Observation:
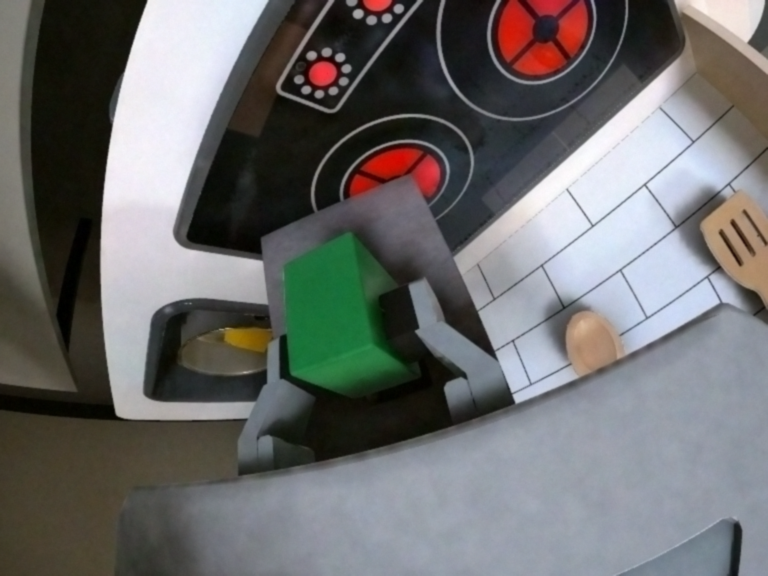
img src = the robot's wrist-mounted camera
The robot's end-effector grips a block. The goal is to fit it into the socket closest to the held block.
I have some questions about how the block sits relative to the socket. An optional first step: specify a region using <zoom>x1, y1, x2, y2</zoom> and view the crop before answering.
<zoom>290, 260, 480, 450</zoom>
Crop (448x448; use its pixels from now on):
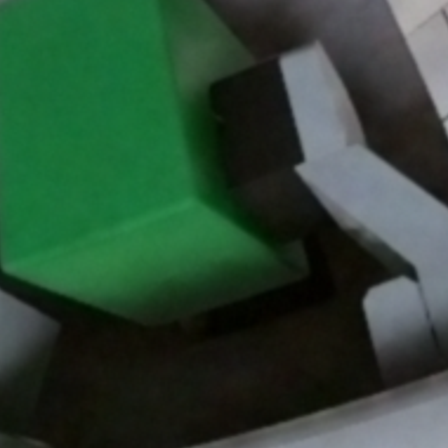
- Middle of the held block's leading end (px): (205, 189)
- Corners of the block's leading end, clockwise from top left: (116, 114), (255, 55), (313, 277), (152, 329)
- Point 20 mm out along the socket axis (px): (196, 183)
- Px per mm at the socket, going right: 5.7
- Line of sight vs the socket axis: 21°
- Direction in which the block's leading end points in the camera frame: [0.41, 0.43, 0.80]
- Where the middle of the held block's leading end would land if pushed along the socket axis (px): (233, 217)
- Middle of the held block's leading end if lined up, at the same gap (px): (201, 188)

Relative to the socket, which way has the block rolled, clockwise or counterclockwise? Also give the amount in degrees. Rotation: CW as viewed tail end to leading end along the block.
3° clockwise

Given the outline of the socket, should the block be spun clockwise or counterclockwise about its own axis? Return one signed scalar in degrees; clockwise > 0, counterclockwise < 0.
-3

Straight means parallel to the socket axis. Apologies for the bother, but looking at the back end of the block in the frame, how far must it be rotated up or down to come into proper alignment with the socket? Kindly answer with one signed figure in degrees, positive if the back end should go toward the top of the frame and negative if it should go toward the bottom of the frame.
-2°

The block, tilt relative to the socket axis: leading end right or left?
Right

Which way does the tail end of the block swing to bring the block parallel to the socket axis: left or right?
Right
